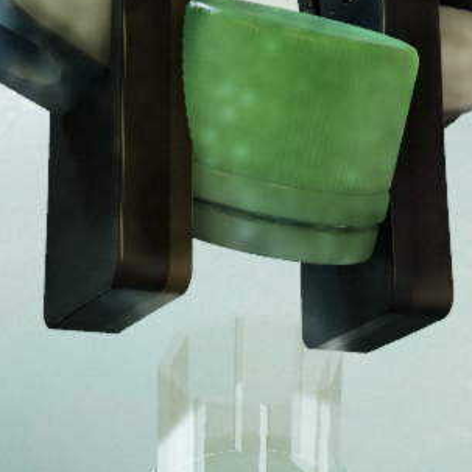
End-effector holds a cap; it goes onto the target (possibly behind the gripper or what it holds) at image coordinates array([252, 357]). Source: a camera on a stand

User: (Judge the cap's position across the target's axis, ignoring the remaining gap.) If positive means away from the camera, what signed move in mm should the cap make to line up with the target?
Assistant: +3.1 mm

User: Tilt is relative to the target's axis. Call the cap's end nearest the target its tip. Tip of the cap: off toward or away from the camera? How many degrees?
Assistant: Toward, 16.2°

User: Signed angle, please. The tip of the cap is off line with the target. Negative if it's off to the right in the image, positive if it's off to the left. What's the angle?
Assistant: 11.8°

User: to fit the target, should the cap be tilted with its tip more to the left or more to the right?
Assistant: right
